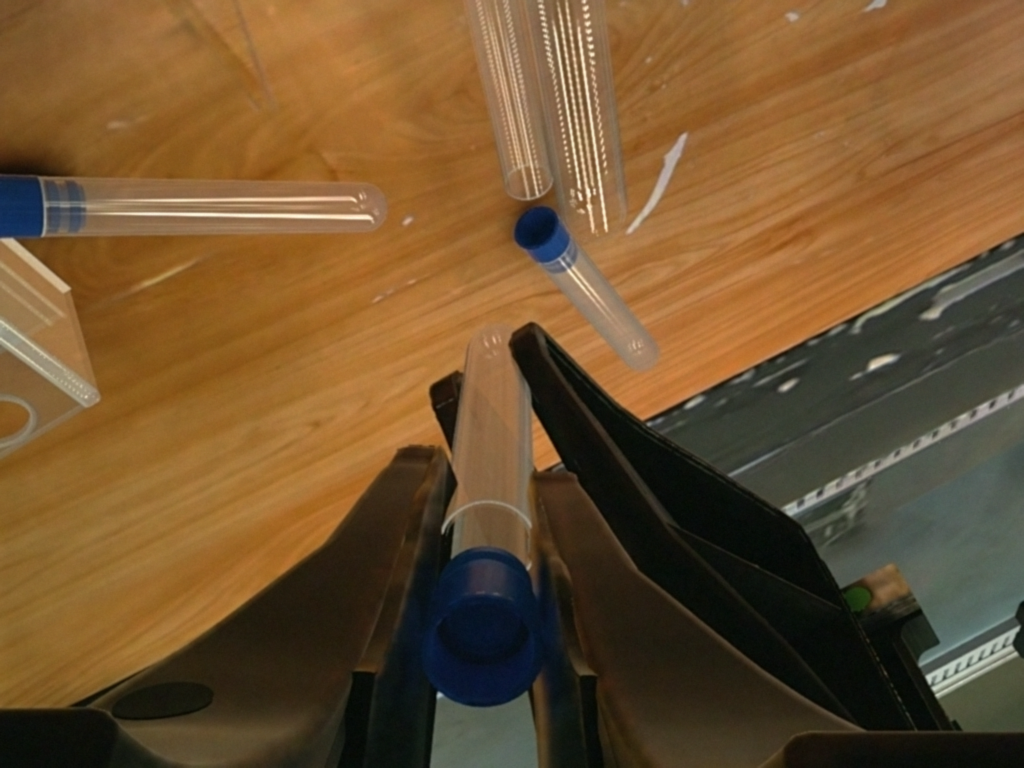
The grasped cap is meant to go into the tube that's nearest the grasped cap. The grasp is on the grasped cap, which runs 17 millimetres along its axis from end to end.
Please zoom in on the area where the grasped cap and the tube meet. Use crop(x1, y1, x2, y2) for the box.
crop(320, 448, 640, 768)
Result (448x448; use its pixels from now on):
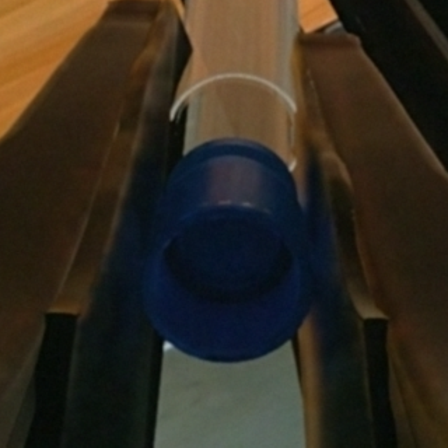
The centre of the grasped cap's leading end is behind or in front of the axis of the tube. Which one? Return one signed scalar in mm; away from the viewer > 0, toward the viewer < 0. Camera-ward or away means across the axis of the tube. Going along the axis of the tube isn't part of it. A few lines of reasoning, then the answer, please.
Leading end at (232, 191), tube at (235, 135)
Gap along the axis ≈ 6.7 mm
Pushed straight in, it lands at (234, 152)
Its miss has a component of 16.6 px away from the viewer
Scale that way ≈ 10.11 px/mm
Offset = 16.6 / 10.11 = 1.6 mm
So: +1.6
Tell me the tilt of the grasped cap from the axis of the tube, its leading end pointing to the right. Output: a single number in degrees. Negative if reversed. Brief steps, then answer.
Leading end at (232, 191)
10 mm back along its center line: (229, 245)
If it were straight, that would be at (228, 257)
The difference has a component of 0.1 px to the left
At about 12.83 px/mm, that's 0.1 / 12.83 = 0.0 mm
Its rear end leans asin(0.0 / 10) = 0° that way
So: 0
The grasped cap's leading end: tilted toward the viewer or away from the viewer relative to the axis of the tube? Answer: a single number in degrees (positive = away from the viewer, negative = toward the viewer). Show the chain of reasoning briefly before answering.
If it were straight, the grasped cap would be seen about 30° from end-on
It's seen about 24° from end-on
Its rear end leans 30 - 24 = 6° toward the viewer, so its leading end points away from the viewer
So: +6
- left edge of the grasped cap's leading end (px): (166, 187)
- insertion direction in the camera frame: [0.01, -0.35, 0.94]
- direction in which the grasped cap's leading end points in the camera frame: [0.00, -0.25, 0.97]
